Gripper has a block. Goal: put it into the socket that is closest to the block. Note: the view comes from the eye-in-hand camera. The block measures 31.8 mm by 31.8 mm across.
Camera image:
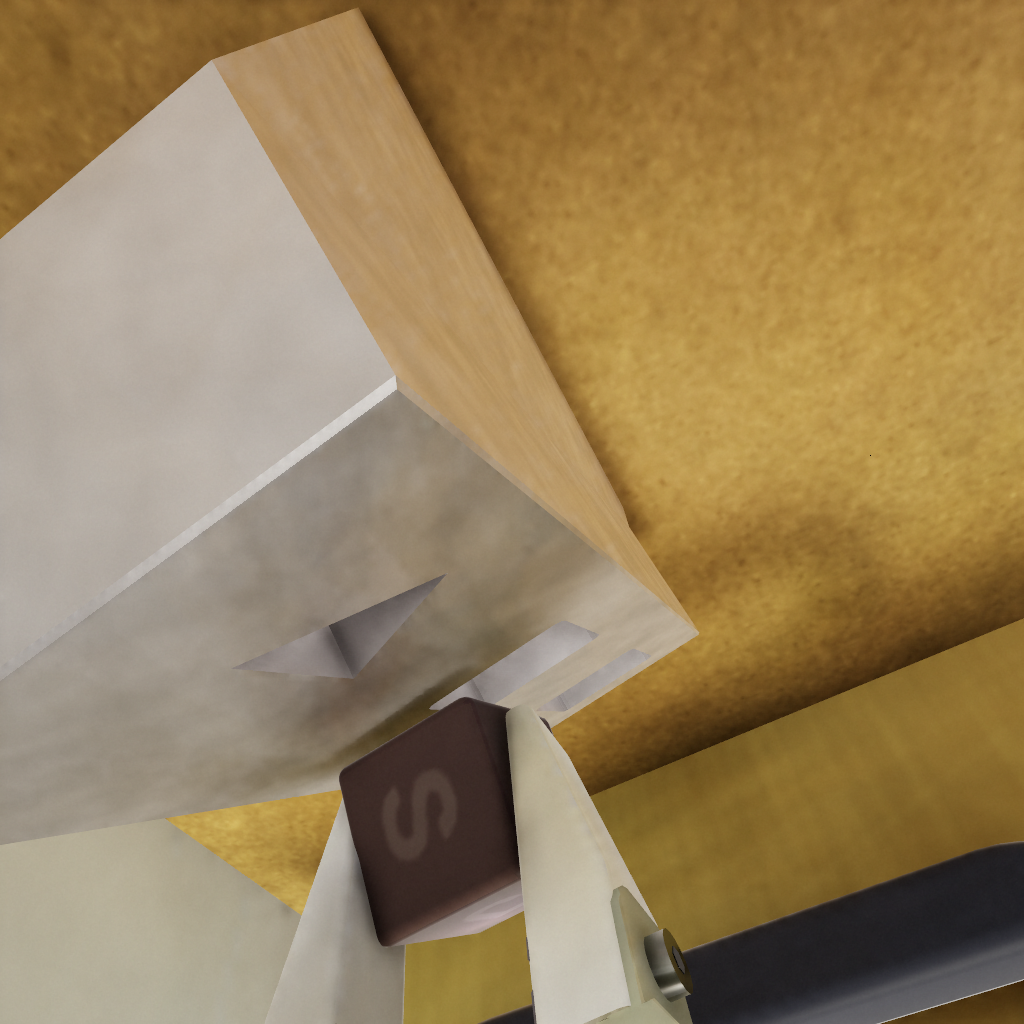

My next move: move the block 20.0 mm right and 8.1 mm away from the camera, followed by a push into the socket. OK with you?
No. Tilt the block's back end 8° right and 10° away from the camera, pivoting on its leading end. Turn it 7° clockwise, as seen from its back end. Then make that move, and push it straight in.
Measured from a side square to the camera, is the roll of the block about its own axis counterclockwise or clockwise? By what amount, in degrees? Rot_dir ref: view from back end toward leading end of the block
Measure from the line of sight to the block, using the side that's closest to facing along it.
Counterclockwise, 30°
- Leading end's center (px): [445, 741]
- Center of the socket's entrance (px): [519, 669]
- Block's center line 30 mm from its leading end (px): [495, 898]
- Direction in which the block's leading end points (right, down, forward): [-0.33, -0.78, 0.53]
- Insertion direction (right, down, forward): [-0.48, -0.79, 0.37]
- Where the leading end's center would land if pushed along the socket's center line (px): [430, 709]
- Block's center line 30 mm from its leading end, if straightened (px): [519, 888]
